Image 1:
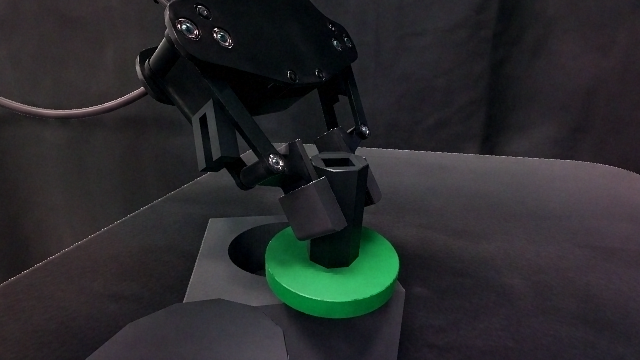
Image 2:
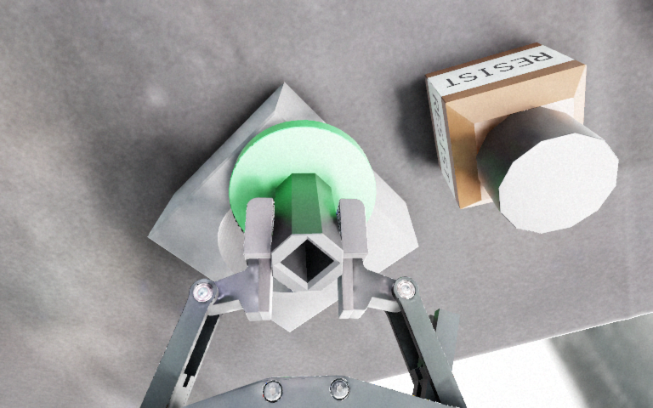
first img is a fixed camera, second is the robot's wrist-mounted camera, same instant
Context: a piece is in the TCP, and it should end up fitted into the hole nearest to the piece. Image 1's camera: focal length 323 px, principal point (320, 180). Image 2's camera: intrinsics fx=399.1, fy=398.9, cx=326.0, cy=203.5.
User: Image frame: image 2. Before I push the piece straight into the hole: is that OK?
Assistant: Not yet. Tilt the piece's rear end 4.0° to the left and 4.7° away from the viewer, pivoting on its leading end. Move the piece 5.1 mm to the left and 33.1 mm away from the viewer. Then slide it straight in.

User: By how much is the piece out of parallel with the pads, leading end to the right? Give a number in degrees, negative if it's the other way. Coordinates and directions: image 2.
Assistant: -0.4
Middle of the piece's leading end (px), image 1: (331, 268)
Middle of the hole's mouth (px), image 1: (286, 245)
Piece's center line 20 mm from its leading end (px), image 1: (334, 227)
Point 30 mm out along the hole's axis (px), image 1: (286, 188)
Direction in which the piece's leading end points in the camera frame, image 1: [-0.05, 0.92, 0.39]
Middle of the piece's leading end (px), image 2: (303, 188)
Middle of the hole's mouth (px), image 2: (282, 246)
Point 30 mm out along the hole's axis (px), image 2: (274, 296)
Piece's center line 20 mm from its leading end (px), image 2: (304, 214)
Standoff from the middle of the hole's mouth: 4.0 mm
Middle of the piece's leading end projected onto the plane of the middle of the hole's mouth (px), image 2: (303, 183)
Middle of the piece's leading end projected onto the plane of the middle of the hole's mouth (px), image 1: (330, 276)

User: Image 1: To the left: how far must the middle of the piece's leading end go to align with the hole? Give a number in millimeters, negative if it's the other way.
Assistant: 20.5

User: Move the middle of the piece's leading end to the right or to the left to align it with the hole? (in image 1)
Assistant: Left
